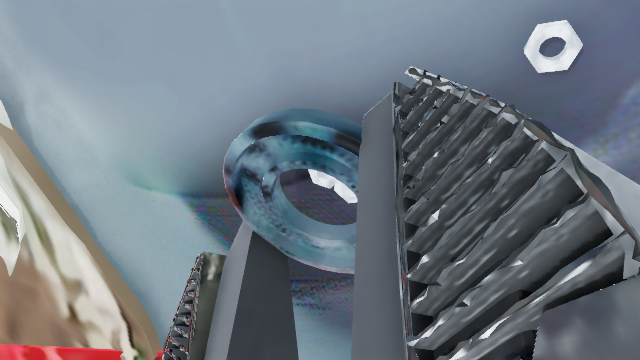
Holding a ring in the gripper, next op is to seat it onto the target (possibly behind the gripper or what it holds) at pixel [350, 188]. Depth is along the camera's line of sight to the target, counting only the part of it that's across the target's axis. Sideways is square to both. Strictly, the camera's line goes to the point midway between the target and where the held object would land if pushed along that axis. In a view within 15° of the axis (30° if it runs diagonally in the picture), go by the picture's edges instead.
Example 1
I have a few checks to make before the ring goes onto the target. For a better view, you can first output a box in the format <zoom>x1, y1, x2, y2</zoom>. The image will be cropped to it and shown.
<zoom>220, 90, 490, 360</zoom>
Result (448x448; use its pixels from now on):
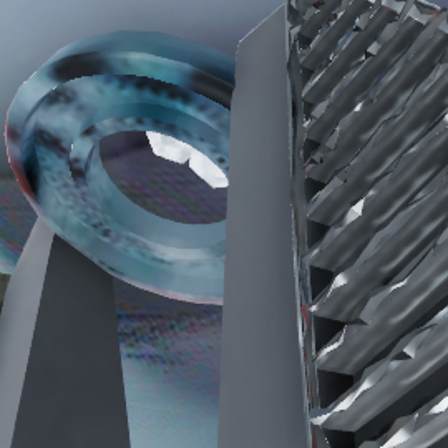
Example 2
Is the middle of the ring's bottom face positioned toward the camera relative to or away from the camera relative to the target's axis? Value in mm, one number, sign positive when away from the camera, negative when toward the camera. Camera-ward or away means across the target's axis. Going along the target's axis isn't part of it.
0
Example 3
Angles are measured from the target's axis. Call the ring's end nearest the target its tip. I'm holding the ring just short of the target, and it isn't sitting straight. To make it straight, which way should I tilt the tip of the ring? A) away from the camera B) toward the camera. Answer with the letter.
A
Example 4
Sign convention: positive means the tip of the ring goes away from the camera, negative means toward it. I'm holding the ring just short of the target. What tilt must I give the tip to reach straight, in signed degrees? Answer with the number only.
11
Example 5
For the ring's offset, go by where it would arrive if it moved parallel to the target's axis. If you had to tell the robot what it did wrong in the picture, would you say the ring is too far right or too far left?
I'd say it's too far left.
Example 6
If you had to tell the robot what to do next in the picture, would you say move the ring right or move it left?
I'd say move it right.
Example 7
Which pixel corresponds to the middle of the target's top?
[217, 163]
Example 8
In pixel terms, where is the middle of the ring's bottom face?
[171, 169]
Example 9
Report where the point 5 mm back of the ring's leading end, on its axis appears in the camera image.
[159, 193]
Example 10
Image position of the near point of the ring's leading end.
[241, 59]
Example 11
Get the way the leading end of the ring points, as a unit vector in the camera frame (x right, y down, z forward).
[0.34, -0.66, 0.67]
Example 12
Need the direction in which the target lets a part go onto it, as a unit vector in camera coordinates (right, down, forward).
[0.36, -0.49, 0.80]
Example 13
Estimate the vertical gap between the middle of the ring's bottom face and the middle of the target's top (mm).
7 mm
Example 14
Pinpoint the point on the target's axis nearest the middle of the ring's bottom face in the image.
[202, 189]
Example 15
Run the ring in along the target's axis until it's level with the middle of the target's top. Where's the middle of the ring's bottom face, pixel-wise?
[188, 145]
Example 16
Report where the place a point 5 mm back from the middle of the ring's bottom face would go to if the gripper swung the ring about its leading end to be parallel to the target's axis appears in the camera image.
[159, 187]
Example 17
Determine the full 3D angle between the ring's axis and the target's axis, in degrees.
12 degrees
